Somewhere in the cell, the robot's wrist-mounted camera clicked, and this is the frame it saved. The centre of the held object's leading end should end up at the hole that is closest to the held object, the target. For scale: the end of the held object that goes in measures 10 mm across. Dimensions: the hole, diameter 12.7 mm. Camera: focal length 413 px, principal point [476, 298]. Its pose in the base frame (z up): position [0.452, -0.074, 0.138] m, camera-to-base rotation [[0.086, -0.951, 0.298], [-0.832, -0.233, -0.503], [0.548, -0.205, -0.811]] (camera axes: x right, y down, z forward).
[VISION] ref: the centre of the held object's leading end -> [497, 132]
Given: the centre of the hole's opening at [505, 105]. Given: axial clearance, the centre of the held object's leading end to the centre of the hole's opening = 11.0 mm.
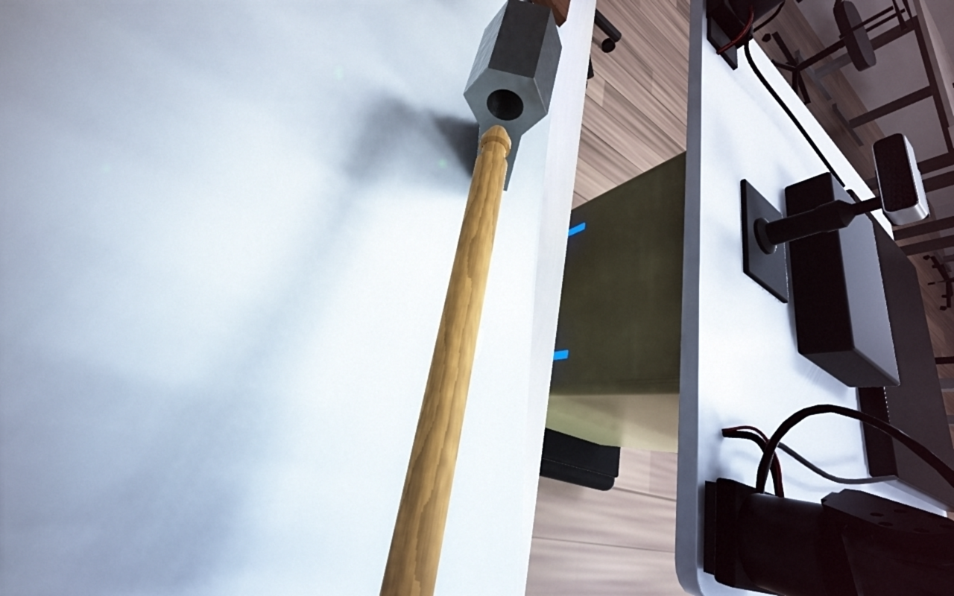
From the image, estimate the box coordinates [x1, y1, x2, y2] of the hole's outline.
[486, 89, 523, 120]
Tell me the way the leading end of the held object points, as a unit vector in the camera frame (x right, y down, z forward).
[0.16, -0.87, 0.47]
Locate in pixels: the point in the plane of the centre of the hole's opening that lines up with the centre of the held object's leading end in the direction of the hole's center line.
[504, 108]
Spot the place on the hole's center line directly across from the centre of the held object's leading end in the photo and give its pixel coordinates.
[498, 129]
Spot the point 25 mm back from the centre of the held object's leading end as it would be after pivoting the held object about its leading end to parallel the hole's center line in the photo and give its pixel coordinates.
[481, 192]
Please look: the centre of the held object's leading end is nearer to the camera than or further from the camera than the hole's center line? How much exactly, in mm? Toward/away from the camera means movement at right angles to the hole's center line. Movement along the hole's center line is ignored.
1.1 mm further
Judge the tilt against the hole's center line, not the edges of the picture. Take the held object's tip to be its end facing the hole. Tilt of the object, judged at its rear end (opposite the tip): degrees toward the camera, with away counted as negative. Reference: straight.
6.0°
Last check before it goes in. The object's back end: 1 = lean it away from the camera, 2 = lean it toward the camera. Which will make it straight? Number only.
1
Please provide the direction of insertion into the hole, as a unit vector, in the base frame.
[0.99, -0.17, 0.00]
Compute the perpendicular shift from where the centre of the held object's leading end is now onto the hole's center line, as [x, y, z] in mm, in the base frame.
[0.1, 0.5, 1.0]
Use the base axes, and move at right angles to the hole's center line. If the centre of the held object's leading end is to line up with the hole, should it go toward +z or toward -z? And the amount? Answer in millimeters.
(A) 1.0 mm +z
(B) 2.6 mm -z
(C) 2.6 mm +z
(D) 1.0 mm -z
A
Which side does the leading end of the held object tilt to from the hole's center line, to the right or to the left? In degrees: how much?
2.9 degrees left
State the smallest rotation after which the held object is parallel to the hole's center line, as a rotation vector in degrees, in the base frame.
[-1, -7, 0]
